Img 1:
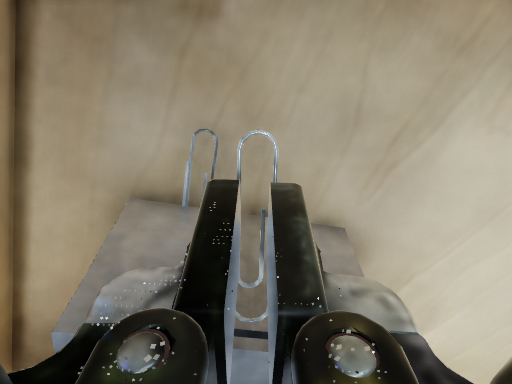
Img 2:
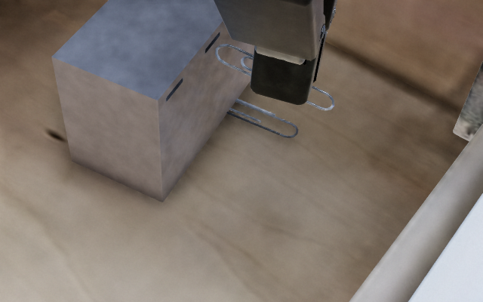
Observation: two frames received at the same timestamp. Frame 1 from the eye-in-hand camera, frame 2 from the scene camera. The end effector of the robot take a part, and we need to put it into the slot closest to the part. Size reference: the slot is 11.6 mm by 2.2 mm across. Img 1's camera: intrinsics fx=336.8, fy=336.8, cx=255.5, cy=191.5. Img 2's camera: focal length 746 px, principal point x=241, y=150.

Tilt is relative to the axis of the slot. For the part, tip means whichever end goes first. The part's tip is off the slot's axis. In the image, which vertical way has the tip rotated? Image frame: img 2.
Up
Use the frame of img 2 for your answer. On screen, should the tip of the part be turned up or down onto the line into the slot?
down
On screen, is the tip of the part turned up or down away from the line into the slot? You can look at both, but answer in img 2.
up
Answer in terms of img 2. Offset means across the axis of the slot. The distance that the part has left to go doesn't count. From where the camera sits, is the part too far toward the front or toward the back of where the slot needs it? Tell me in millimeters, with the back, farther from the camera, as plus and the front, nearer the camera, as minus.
+1 mm
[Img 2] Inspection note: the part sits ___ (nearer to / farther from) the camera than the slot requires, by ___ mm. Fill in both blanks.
Farther from, 1 mm
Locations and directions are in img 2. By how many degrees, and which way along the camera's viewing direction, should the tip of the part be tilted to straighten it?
16° away from the camera
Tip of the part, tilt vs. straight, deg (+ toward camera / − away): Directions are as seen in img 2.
16°
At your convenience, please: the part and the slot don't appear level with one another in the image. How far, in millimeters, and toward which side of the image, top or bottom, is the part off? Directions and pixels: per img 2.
Toward the bottom, 2 mm
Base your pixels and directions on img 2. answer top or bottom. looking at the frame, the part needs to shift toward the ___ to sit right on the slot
top
